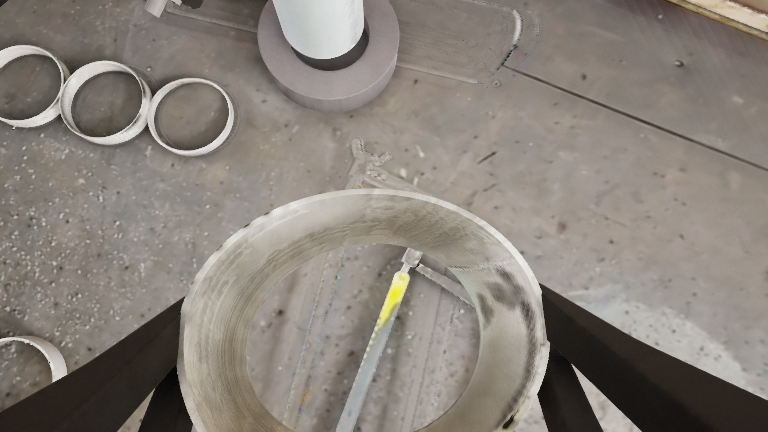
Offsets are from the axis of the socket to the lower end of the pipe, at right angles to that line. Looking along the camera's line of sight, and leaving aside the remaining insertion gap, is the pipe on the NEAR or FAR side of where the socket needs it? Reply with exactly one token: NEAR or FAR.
FAR

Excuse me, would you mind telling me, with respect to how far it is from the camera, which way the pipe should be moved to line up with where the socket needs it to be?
Nearer the camera

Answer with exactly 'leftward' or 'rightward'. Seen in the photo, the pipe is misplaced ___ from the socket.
leftward

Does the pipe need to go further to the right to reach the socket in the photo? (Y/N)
Y

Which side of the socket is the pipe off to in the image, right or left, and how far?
Left, 4 mm

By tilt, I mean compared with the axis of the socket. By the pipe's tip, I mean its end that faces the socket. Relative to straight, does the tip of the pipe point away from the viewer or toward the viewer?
toward

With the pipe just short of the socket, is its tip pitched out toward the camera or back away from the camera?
Out toward the camera

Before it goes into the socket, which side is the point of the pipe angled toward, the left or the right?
It's angled toward the right.

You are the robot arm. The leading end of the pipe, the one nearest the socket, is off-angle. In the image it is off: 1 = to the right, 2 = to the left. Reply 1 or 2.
1
